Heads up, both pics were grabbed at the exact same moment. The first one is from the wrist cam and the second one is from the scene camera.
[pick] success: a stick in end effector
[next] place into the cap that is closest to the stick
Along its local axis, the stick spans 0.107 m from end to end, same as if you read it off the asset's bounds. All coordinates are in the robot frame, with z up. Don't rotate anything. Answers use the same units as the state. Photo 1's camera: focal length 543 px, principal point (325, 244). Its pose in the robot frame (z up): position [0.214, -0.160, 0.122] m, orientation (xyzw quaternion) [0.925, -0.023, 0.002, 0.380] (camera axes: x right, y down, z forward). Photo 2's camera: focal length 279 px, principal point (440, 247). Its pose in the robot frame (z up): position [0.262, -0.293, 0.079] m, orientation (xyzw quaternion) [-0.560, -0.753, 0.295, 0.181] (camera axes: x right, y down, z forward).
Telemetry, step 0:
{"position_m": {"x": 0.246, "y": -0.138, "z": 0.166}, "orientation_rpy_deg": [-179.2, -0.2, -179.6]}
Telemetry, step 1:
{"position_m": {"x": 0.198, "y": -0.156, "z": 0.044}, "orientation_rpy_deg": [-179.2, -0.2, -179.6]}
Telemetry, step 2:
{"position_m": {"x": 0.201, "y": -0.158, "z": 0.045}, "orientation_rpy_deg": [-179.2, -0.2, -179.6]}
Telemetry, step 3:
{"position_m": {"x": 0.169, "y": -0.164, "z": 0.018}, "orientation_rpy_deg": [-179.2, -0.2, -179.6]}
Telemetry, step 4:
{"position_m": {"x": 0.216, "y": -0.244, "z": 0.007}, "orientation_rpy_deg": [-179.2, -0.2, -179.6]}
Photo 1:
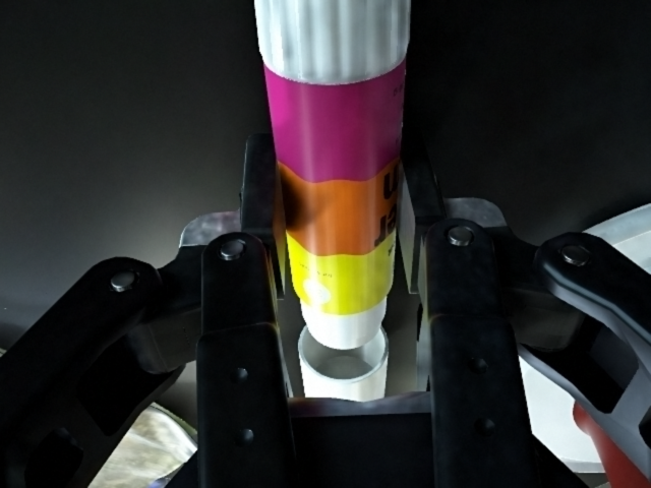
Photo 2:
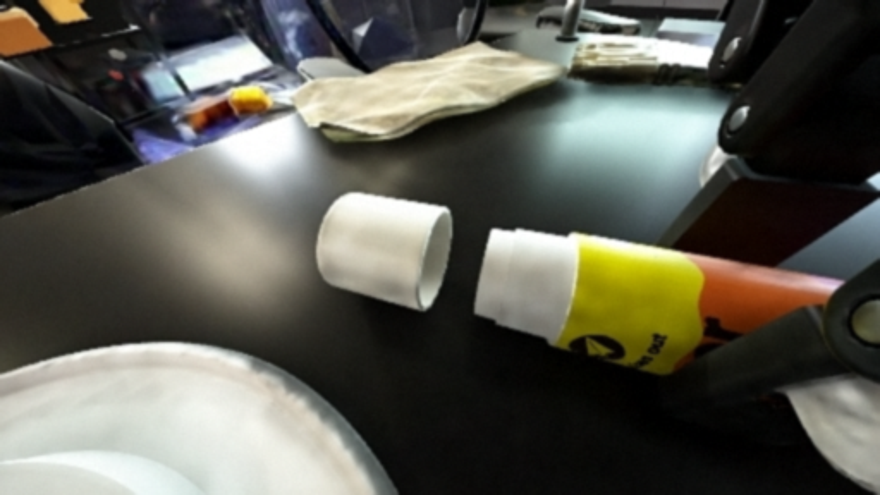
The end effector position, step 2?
{"x": 0.201, "y": -0.158, "z": 0.045}
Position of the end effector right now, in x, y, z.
{"x": 0.216, "y": -0.244, "z": 0.007}
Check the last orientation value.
[-179.2, -0.2, -179.6]
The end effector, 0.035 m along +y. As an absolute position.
{"x": 0.216, "y": -0.209, "z": 0.007}
